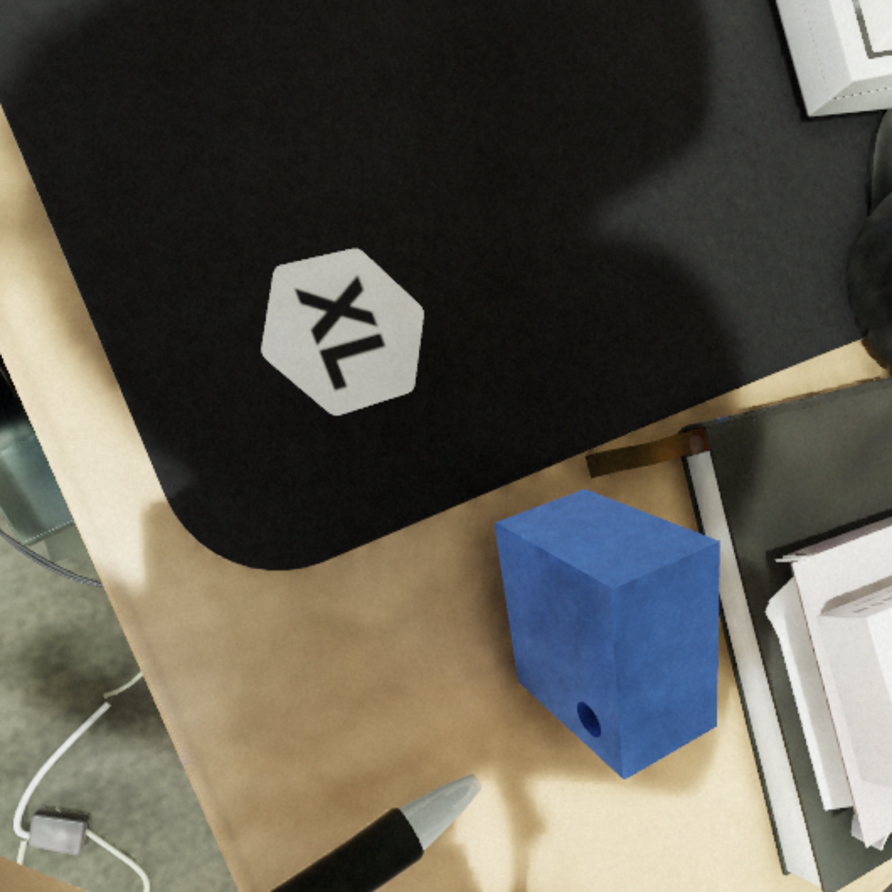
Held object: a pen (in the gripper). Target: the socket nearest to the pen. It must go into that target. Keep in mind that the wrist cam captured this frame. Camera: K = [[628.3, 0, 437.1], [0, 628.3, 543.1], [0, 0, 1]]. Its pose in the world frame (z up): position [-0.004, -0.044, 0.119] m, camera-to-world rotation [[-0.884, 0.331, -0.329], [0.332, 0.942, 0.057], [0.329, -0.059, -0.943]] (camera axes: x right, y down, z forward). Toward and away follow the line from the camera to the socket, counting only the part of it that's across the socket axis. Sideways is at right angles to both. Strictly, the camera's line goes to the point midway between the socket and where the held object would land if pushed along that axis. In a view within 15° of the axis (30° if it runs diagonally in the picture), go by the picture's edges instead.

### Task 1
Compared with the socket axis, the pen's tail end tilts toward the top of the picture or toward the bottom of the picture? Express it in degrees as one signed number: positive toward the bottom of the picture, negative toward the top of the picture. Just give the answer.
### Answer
7
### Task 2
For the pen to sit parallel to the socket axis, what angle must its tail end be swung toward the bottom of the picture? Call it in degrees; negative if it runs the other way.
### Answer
-7
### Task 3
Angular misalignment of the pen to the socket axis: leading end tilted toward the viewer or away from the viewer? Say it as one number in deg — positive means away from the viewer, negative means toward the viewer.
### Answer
1
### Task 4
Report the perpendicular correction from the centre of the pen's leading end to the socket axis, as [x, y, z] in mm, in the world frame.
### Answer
[0.0, 0.2, -1.6]
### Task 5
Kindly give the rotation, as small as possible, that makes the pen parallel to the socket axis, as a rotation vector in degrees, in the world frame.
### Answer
[0, 4, -6]
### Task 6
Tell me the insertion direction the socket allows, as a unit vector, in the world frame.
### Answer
[-1.00, 0.00, 0.00]
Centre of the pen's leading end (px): (476, 781)
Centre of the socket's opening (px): (588, 719)
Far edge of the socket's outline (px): (581, 723)
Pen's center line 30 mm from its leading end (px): (353, 870)
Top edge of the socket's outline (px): (578, 702)
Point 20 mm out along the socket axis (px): (515, 758)
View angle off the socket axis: 65°
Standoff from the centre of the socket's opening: 30.6 mm
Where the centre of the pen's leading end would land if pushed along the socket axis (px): (592, 720)
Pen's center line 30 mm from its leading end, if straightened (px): (344, 851)
